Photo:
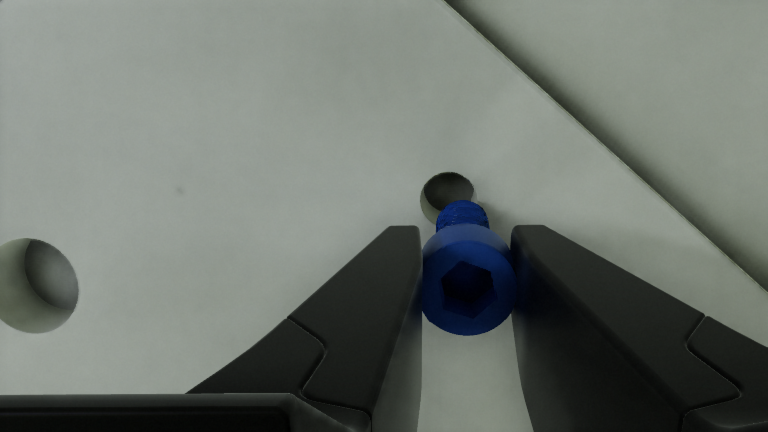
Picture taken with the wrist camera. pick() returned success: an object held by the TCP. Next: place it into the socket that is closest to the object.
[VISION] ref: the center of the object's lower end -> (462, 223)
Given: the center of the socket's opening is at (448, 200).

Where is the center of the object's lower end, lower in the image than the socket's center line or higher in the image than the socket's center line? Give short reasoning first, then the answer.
Leading end at (462, 223), socket at (448, 200)
Gap along the axis ≈ 2.8 mm
Pushed straight in, it lands at (462, 220)
Its miss has a component of 20.1 px toward the bottom of the picture
Scale that way ≈ 6.08 px/mm
Offset = 20.1 / 6.08 = 3.3 mm
Answer: lower
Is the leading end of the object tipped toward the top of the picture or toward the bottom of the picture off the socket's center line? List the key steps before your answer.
Leading end at (462, 223)
20 mm back along its center line: (465, 267)
If it were straight, that would be at (464, 252)
The difference has a component of 15.5 px toward the bottom of the picture
At about 7.21 px/mm, that's 15.5 / 7.21 = 2.1 mm
Its tail end leans asin(2.1 / 20) = 6° that way, so its leading end points toward the top of the picture
Answer: up
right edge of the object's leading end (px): (488, 224)
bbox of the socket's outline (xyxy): [420, 172, 476, 227]
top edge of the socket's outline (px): (448, 172)
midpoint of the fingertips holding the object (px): (455, 263)
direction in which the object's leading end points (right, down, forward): [0.07, -0.29, 0.96]
